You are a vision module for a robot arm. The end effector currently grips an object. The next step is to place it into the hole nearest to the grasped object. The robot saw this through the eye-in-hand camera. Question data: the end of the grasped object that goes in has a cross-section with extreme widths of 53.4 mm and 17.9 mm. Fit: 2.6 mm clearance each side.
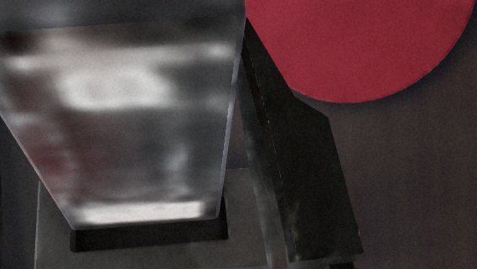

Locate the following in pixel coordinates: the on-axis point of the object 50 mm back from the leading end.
(131, 141)
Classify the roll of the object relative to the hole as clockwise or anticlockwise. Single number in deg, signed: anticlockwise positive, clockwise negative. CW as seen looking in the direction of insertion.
0
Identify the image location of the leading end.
(145, 204)
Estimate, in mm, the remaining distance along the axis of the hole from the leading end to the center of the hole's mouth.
2.1 mm
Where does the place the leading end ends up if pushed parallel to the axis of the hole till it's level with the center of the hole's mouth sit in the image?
(145, 206)
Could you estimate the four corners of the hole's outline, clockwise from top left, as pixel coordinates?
(71, 194), (225, 184), (231, 242), (69, 252)
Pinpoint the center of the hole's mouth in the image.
(149, 217)
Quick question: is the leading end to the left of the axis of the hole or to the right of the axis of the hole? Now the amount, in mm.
Left, 0.7 mm
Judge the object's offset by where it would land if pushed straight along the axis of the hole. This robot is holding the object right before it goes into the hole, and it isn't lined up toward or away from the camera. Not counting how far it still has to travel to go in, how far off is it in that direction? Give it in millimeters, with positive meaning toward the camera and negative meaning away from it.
-4.6 mm
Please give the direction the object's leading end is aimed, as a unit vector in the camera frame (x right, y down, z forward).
[0.00, 0.40, 0.92]
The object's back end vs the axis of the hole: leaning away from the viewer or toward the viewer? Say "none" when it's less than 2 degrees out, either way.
none
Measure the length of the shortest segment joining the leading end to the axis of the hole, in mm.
4.7 mm
